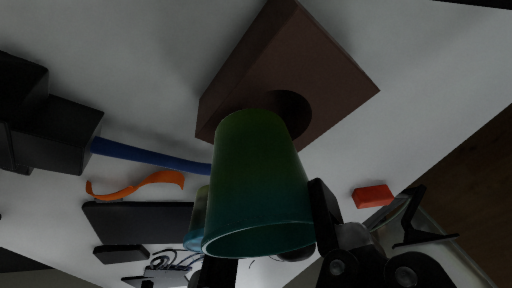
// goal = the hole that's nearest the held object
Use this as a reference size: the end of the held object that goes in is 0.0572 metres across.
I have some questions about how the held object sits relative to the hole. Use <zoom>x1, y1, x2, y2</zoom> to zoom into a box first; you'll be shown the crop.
<zoom>150, 18, 420, 288</zoom>
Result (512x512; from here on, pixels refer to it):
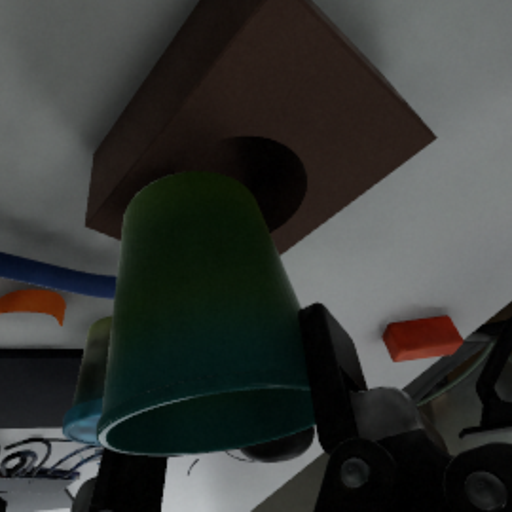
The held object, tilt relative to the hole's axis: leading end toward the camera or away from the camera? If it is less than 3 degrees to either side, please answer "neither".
Toward
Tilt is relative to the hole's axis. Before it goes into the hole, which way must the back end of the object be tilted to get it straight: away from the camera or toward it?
The back end must be tilted 4° toward the camera.
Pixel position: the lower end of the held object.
(191, 218)
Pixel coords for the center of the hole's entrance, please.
(236, 197)
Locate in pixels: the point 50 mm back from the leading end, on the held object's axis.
(208, 337)
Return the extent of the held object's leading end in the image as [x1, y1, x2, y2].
[124, 168, 255, 256]
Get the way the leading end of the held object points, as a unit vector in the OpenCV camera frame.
[-0.13, -0.78, 0.61]
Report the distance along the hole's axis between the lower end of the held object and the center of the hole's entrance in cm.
0.92 cm
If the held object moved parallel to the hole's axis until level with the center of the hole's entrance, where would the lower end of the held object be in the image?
(189, 202)
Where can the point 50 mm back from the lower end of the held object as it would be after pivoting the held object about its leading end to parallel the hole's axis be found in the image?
(204, 333)
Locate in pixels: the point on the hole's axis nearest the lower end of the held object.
(240, 212)
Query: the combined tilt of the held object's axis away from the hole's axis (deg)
4 degrees
